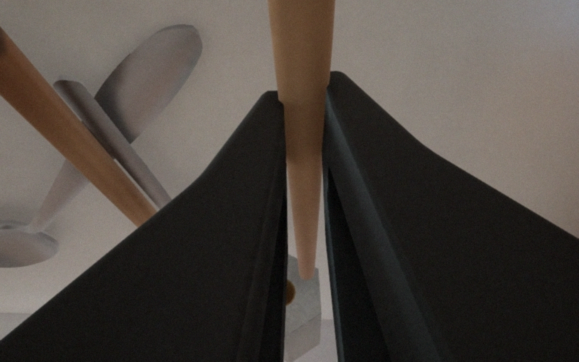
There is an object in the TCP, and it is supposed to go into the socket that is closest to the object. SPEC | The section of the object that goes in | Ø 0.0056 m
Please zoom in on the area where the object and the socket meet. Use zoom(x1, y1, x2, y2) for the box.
zoom(230, 230, 350, 350)
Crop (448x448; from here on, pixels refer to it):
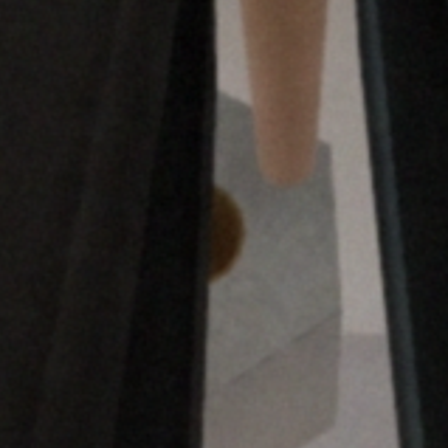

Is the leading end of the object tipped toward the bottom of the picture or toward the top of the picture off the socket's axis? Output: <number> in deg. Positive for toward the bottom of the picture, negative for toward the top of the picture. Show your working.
Leading end at (286, 161)
20 mm back along its center line: (285, 85)
If it were straight, that would be at (283, 86)
The difference has a component of 1.1 px toward the top of the picture
At about 13.61 px/mm, that's 1.1 / 13.61 = 0.1 mm
Its back end leans asin(0.1 / 20) = 0° that way
Answer: 0

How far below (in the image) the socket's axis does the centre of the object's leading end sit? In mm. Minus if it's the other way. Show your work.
Leading end at (286, 161), socket at (190, 233)
Gap along the axis ≈ 11.0 mm
Pushed straight in, it lands at (288, 196)
Its miss has a component of 36.0 px toward the top of the picture
Scale that way ≈ 11.8 px/mm
Offset = 36.0 / 11.8 = 3.1 mm
Answer: -3.1

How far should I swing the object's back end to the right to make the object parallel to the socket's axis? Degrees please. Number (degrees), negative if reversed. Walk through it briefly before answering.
Leading end at (286, 161)
20 mm back along its center line: (285, 85)
If it were straight, that would be at (283, 86)
The difference has a component of 2.2 px to the right
At about 14.14 px/mm, that's 2.2 / 14.14 = 0.2 mm
Its back end leans asin(0.2 / 20) = 1° that way, so its leading end points to the left
Answer: -1

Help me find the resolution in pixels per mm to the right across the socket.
12.0

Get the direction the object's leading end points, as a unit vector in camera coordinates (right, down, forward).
[0.03, 0.42, 0.91]

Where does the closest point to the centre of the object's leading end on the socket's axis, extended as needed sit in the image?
(182, 200)
